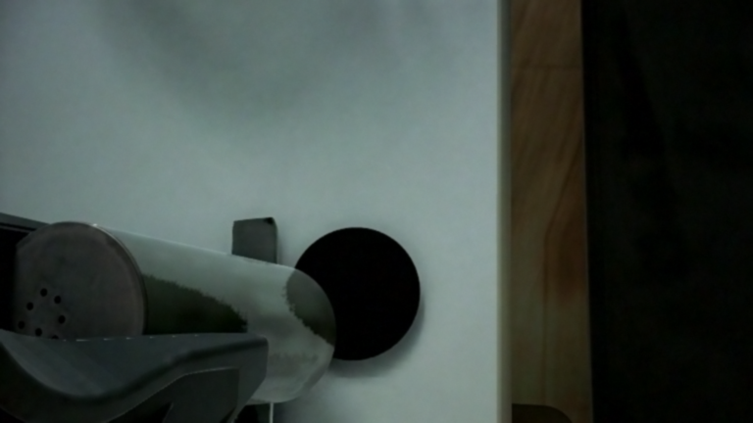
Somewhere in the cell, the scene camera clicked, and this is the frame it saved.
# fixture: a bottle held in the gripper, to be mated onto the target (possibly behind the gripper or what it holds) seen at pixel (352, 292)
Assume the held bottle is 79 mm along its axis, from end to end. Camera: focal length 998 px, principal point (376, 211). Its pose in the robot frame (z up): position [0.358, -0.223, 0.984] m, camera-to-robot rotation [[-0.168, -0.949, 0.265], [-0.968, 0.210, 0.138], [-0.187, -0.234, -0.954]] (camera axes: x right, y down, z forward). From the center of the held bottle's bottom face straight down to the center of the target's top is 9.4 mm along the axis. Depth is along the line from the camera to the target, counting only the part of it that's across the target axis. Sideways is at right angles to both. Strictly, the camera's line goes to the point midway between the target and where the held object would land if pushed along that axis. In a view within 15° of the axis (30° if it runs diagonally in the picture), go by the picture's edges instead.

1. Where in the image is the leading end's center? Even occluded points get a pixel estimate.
(273, 333)
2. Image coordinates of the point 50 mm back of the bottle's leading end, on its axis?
(157, 325)
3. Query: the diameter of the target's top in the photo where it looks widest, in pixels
136 px
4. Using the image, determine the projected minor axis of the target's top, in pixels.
128 px
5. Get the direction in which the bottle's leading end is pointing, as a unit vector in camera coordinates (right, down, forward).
[0.34, 0.14, 0.93]
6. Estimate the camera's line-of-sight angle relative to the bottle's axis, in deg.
26°
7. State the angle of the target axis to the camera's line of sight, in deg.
15°
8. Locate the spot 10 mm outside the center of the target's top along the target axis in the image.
(343, 286)
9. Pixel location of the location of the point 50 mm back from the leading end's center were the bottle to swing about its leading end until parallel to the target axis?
(196, 302)
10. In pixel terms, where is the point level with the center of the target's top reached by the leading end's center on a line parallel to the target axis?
(283, 337)
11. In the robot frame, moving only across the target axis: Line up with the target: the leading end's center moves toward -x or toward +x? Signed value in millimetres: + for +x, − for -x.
8
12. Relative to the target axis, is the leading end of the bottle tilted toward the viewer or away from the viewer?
Toward
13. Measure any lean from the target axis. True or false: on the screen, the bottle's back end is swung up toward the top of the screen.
False
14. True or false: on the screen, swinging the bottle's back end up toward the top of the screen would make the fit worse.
False
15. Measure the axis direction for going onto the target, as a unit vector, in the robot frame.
[0.00, 0.00, -1.00]
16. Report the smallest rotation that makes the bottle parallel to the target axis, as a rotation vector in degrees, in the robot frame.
[10, 3, 0]
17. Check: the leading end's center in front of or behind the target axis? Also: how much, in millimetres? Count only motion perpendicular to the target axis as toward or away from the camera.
Behind, 10 mm
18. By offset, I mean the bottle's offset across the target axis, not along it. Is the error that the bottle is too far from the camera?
Yes
